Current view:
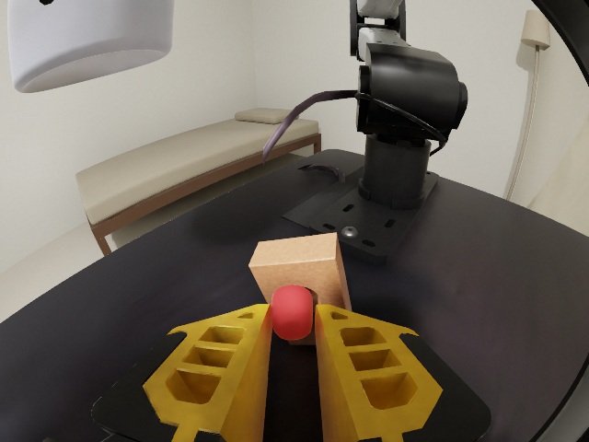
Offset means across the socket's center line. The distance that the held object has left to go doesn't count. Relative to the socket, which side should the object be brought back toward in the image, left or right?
Right

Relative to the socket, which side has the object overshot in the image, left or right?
Left

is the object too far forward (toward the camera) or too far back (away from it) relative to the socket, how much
too far forward, 3.7 mm

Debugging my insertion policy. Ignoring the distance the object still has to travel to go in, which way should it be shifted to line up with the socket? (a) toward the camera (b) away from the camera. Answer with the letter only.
b

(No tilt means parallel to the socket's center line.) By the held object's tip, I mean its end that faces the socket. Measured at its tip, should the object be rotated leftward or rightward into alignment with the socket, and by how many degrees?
Rightward, 9°

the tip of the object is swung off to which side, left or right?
left

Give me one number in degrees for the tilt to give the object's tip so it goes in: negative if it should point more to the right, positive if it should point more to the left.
-9°

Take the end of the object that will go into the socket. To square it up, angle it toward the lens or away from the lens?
Toward the lens

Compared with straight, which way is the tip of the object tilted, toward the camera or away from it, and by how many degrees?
Away from the camera, 5°

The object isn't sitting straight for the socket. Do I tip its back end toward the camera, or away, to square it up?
Away
